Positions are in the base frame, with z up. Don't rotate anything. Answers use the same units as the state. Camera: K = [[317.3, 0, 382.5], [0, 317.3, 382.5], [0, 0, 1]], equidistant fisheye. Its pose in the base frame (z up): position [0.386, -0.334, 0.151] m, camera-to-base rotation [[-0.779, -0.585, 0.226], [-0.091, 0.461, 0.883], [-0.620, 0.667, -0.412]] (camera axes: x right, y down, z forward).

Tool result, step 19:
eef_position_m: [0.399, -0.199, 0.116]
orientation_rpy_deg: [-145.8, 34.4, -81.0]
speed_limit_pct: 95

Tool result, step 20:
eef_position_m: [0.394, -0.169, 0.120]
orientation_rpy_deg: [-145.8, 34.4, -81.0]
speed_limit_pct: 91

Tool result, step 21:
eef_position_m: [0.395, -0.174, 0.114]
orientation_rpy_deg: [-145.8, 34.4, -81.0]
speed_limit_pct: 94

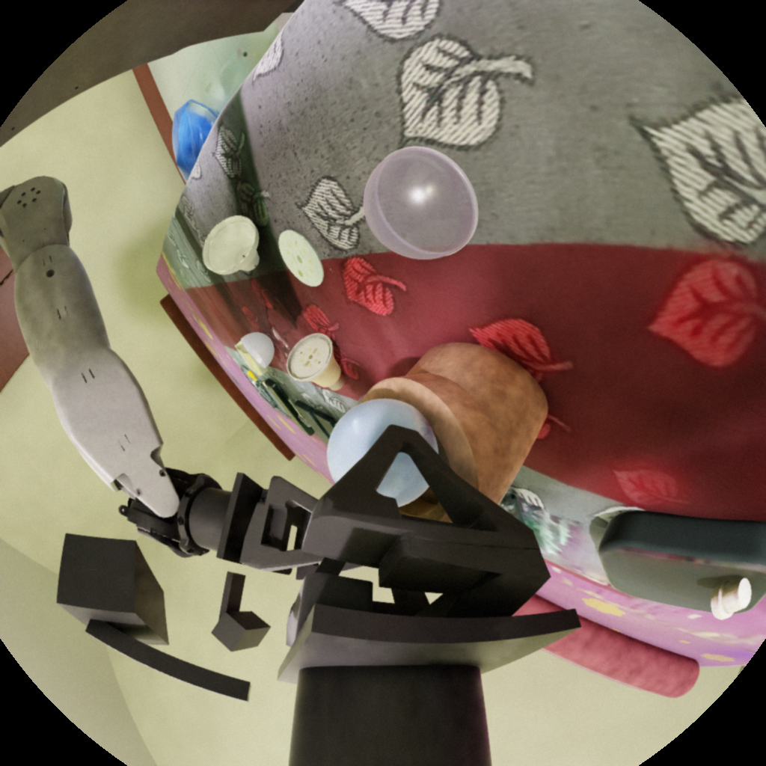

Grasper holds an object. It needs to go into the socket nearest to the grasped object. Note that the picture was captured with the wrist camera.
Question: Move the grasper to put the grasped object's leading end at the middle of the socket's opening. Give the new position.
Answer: [0.386, -0.162, 0.119]
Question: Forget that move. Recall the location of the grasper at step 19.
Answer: [0.399, -0.199, 0.116]
